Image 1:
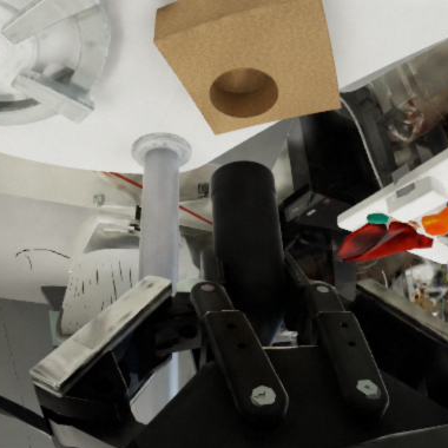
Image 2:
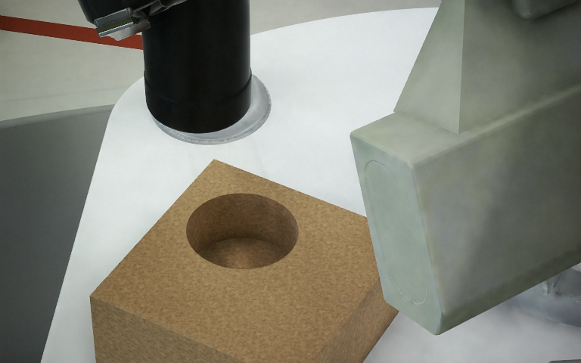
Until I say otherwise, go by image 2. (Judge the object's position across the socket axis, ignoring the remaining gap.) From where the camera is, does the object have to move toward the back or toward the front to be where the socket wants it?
front
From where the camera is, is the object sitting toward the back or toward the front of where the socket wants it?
back
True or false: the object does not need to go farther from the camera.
True
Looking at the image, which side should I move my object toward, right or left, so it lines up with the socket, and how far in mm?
Right, 12.4 mm
